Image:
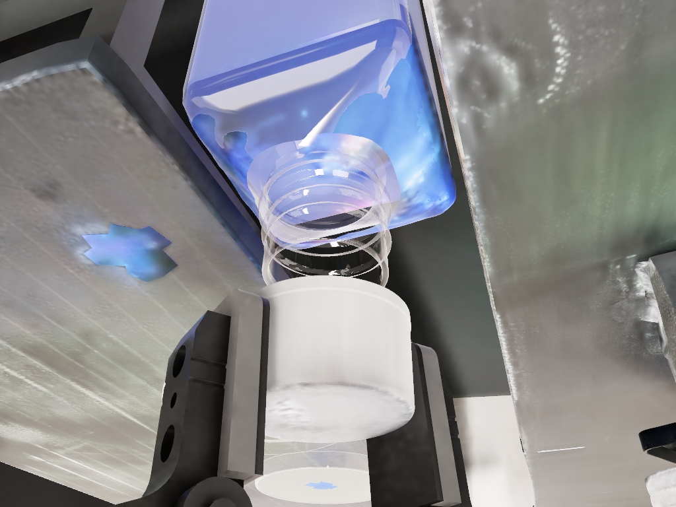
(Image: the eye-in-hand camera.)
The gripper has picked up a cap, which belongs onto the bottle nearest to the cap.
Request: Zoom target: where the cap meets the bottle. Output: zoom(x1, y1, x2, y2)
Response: zoom(140, 160, 450, 470)
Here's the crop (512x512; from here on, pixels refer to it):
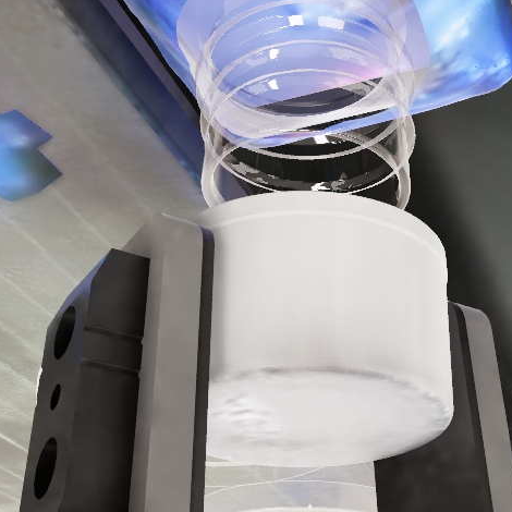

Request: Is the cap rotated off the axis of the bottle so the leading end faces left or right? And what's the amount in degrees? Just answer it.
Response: 0°

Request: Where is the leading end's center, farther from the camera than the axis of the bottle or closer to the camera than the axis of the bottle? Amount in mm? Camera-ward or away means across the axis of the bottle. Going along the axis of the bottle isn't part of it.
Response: 6 mm closer

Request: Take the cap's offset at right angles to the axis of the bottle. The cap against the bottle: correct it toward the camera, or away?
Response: away

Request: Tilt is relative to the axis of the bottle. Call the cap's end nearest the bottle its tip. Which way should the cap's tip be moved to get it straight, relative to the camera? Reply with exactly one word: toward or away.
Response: away
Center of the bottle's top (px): [305, 195]
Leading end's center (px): [304, 265]
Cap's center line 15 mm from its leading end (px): [303, 363]
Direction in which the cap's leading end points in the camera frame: [-0.01, -0.82, 0.57]
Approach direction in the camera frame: [-0.01, -0.80, 0.60]

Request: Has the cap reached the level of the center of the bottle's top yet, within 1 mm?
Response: No
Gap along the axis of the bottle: 16 mm
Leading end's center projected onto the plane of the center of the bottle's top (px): [304, 173]
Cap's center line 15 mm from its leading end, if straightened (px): [303, 362]
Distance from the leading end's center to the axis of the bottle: 6 mm
